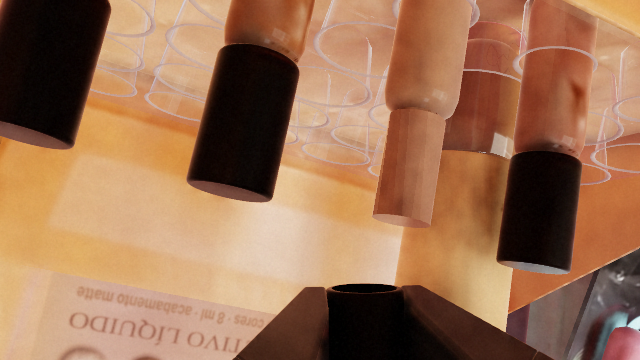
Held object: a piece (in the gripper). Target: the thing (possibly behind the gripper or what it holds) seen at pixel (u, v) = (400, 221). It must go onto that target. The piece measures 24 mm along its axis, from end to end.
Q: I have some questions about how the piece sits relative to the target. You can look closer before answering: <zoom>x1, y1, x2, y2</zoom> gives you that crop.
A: <zoom>270, 160, 470, 360</zoom>
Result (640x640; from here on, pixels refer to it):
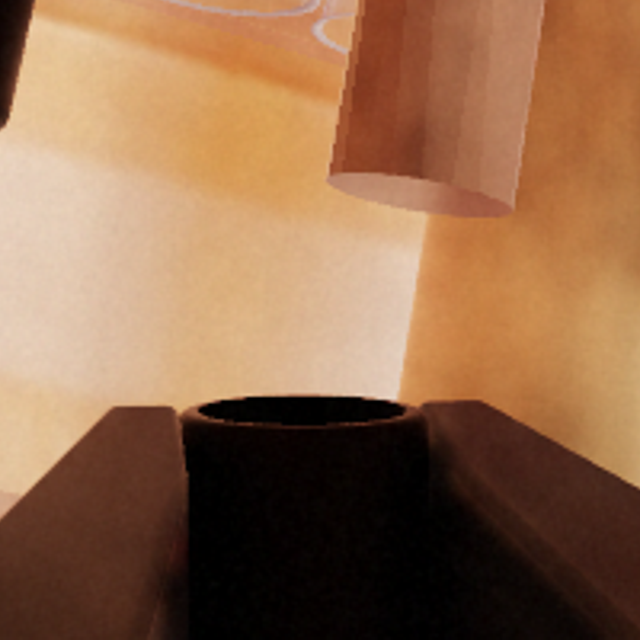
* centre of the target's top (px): (417, 196)
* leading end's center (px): (302, 409)
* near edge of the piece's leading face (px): (300, 428)
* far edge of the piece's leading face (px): (303, 393)
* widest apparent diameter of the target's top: 190 px
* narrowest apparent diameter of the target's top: 32 px
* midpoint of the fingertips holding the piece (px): (278, 489)
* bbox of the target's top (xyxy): [324, 172, 511, 217]
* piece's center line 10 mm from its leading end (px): (305, 583)
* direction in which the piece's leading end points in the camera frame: [-0.01, -1.00, 0.05]
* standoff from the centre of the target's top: 13.2 mm
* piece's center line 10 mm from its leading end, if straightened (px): (272, 584)

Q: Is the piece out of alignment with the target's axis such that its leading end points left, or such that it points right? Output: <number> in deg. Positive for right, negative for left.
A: -10

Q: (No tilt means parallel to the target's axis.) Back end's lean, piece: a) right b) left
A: a

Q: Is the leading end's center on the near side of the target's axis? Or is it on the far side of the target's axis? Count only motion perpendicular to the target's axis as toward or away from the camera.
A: far side

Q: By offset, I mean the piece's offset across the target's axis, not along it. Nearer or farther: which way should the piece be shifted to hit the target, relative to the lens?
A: Nearer

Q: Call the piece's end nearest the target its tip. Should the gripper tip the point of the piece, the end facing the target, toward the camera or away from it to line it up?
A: Away from it

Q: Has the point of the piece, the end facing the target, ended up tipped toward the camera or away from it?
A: Toward the camera
